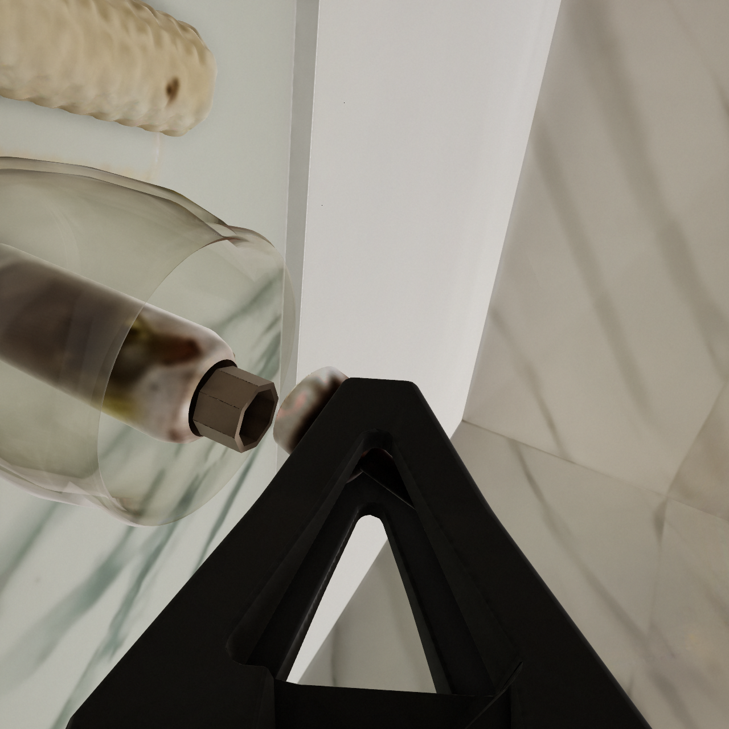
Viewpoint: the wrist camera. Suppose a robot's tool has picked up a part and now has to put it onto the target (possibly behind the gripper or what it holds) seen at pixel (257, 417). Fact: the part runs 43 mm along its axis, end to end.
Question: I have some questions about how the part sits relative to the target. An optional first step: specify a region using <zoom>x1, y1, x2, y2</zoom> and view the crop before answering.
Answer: <zoom>150, 190, 490, 530</zoom>
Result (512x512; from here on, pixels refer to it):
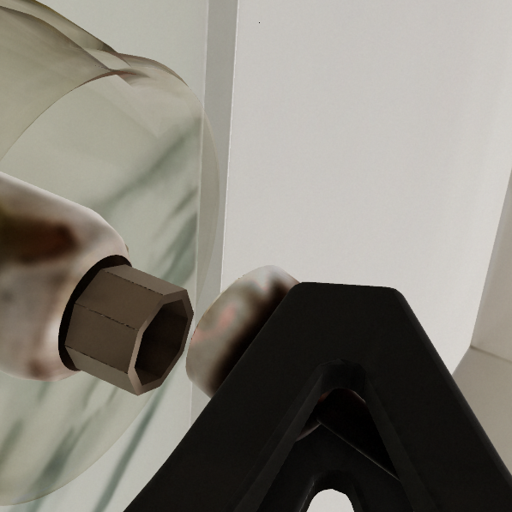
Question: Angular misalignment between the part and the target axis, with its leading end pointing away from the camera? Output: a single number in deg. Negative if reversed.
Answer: 5
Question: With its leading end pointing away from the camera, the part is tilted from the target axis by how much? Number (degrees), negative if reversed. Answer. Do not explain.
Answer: 5
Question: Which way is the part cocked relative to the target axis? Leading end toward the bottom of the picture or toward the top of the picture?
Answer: Up
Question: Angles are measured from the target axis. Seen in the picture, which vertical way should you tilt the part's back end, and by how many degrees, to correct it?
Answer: Up, 15°
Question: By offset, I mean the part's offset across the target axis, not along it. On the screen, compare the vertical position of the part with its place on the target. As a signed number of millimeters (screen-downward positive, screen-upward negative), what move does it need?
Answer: +6 mm
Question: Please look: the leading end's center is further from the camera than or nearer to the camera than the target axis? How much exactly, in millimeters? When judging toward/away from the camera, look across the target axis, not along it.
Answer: 6 mm further
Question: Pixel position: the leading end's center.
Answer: [233, 321]
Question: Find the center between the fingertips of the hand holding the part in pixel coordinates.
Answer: [342, 339]
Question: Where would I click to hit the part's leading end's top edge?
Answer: [276, 263]
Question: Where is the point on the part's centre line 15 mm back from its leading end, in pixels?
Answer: [309, 384]
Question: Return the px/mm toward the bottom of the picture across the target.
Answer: 7.4
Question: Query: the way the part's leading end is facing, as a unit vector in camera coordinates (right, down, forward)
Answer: [-0.73, -0.54, 0.42]
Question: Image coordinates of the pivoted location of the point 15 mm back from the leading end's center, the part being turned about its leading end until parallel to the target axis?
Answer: [327, 360]
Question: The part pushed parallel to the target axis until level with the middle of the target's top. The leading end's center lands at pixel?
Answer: [196, 306]
